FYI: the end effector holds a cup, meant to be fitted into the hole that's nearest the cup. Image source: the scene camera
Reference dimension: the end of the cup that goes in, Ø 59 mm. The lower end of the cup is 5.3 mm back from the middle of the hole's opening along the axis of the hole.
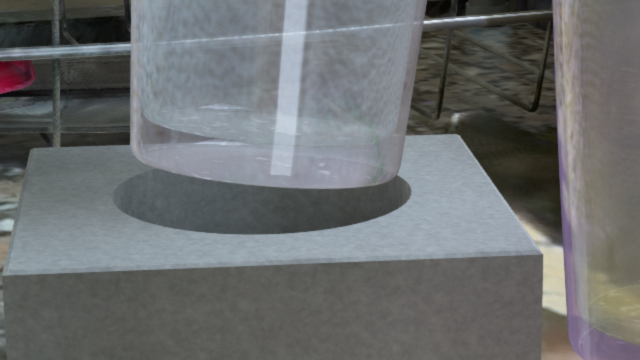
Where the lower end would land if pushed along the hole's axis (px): (265, 192)
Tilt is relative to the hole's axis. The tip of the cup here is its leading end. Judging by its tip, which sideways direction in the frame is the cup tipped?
Left
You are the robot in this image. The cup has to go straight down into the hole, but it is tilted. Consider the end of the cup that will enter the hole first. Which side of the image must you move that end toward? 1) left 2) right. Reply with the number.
2
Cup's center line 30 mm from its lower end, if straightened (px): (261, 22)
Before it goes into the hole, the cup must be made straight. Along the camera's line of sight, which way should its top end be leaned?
Toward the camera
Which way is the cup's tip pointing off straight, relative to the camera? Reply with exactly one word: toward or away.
toward
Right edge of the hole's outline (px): (411, 188)
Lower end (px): (264, 167)
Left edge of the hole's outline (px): (112, 194)
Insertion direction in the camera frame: [0.01, 0.97, 0.26]
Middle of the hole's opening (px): (262, 191)
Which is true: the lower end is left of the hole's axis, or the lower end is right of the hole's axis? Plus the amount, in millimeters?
Right, 0.6 mm
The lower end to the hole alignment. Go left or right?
Left
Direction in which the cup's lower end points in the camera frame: [-0.09, 0.98, 0.15]
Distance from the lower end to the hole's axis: 0.8 mm
